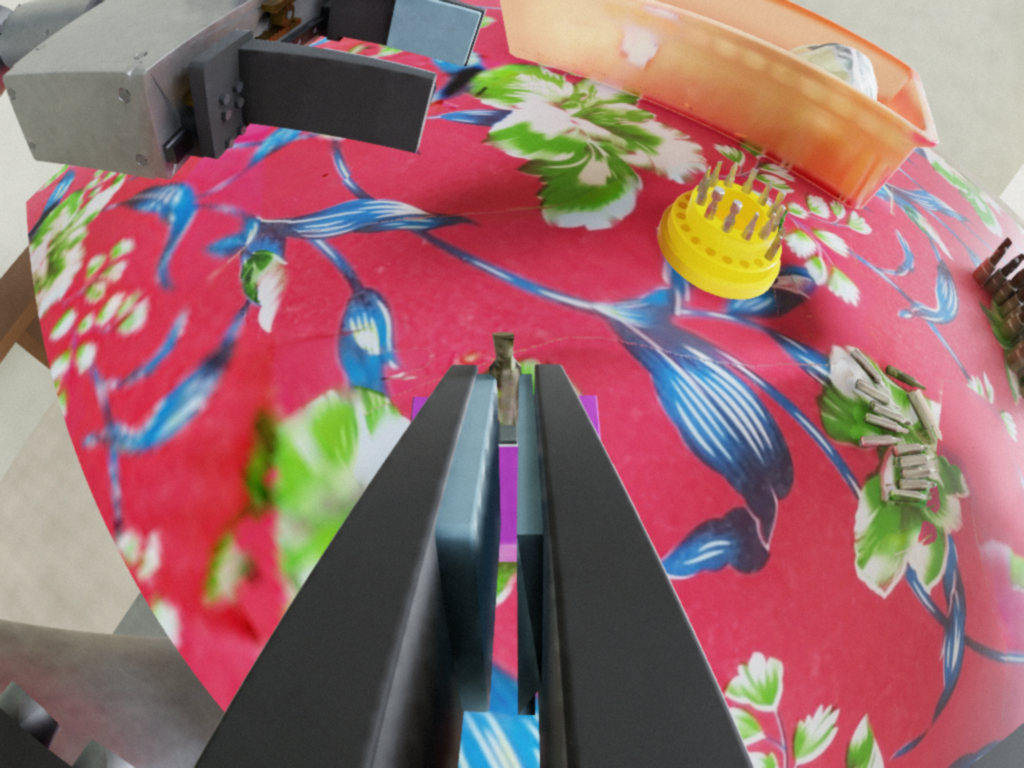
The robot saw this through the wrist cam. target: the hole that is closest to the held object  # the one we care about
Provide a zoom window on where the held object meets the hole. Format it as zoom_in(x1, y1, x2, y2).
zoom_in(380, 290, 600, 510)
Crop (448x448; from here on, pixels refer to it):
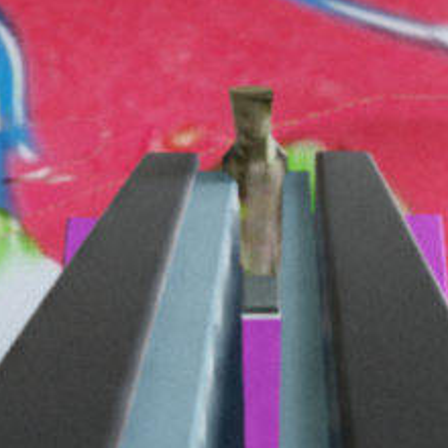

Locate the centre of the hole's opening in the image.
(259, 285)

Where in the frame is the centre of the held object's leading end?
(261, 257)

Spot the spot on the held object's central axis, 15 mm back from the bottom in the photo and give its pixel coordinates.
(255, 169)

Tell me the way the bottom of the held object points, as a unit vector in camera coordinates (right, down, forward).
[0.02, 0.49, 0.87]

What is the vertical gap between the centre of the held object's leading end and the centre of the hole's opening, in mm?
17.3 mm

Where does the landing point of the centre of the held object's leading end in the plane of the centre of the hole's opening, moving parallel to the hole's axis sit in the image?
(263, 323)

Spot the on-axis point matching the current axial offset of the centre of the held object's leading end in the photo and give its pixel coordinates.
(257, 213)

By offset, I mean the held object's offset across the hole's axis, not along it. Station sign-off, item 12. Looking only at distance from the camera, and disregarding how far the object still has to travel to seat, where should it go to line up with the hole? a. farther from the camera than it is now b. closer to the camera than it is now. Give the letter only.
a

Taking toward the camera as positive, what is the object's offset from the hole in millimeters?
4.2 mm

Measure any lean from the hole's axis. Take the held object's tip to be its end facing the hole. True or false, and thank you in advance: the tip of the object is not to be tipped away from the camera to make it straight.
False

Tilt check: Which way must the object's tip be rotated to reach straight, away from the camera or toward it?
The tip must be rotated 2° away from the camera.

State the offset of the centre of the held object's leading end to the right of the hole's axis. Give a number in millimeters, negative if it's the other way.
0.2
